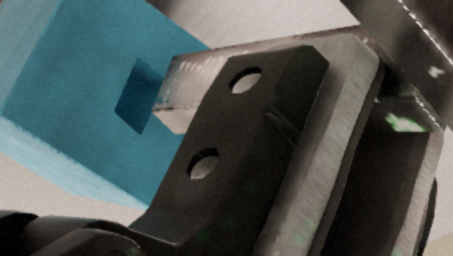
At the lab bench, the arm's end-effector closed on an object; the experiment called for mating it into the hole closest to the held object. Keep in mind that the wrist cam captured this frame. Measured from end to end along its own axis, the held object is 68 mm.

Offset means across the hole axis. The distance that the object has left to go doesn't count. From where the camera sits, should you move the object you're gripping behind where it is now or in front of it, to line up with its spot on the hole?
Behind
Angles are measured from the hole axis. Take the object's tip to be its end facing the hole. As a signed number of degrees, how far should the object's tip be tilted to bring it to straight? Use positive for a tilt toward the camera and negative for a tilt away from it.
-4.4°
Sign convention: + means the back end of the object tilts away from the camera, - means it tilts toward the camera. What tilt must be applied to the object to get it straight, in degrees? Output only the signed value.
-4.4
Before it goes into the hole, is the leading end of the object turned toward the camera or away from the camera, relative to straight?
toward
